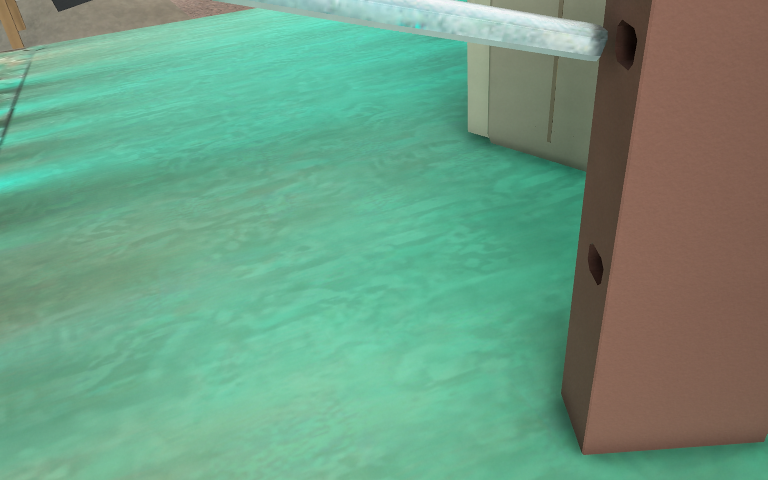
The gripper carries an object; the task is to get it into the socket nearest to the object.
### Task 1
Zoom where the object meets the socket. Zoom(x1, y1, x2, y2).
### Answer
zoom(400, 0, 660, 260)
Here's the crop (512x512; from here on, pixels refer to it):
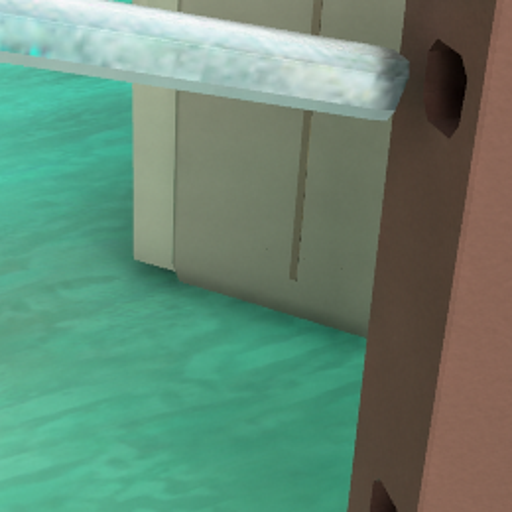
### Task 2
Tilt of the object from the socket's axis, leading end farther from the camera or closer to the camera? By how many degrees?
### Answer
4.7 degrees farther
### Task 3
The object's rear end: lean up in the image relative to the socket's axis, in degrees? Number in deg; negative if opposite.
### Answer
13.7
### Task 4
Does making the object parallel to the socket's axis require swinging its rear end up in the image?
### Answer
No
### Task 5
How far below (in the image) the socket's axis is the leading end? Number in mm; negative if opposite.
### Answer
-0.9
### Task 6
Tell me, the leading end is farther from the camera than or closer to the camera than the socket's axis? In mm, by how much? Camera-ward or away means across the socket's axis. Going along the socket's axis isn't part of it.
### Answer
6.5 mm farther
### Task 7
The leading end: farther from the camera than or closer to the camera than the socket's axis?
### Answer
Farther
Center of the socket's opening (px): [443, 89]
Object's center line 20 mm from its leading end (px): [222, 56]
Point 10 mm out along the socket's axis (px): [351, 97]
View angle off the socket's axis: 69.3 degrees
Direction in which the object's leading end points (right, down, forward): [0.99, 0.12, 0.12]
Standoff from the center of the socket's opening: 3.6 mm
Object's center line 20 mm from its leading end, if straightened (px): [215, 101]
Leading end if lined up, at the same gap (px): [410, 92]
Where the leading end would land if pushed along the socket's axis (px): [422, 82]
